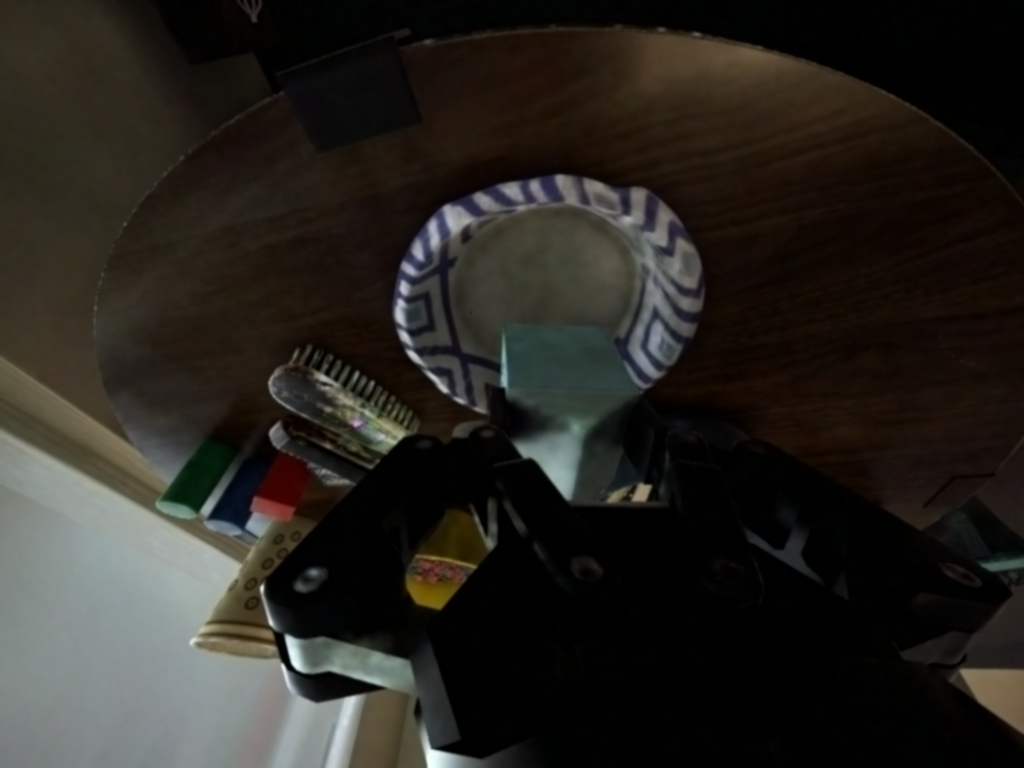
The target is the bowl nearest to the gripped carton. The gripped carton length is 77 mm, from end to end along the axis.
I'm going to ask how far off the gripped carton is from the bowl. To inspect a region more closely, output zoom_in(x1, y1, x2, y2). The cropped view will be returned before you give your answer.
zoom_in(310, 70, 780, 540)
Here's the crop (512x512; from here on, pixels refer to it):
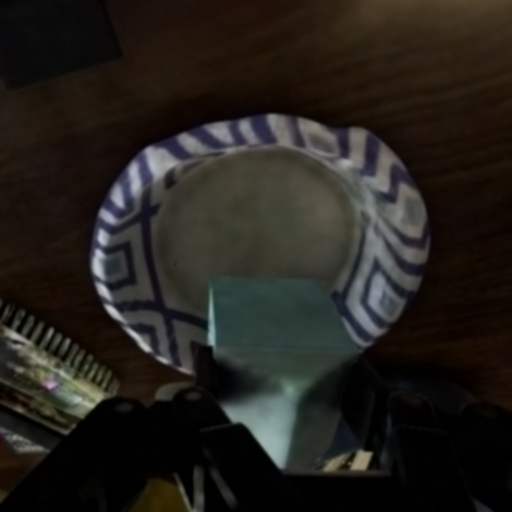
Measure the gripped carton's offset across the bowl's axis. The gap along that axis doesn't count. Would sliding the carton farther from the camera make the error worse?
Yes
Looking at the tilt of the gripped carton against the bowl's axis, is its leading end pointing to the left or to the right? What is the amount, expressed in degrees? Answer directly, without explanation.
6° left
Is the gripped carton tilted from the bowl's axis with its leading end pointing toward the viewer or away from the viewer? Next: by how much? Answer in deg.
8° away
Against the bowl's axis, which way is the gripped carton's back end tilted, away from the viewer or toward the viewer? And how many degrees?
8° toward
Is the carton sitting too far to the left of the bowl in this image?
No
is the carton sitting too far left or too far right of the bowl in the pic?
too far right
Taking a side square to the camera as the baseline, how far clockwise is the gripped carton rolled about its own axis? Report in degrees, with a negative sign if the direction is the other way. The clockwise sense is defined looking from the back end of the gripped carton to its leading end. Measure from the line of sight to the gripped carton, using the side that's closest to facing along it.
15
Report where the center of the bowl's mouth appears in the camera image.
(254, 285)
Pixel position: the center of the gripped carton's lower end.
(260, 323)
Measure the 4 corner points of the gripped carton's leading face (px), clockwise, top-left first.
(210, 275), (321, 277), (303, 365), (207, 364)
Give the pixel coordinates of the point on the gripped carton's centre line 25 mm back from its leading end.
(267, 356)
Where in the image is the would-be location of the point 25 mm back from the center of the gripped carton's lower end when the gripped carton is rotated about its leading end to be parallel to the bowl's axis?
(261, 362)
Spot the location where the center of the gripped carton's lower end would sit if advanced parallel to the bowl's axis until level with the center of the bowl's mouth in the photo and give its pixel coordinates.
(260, 315)
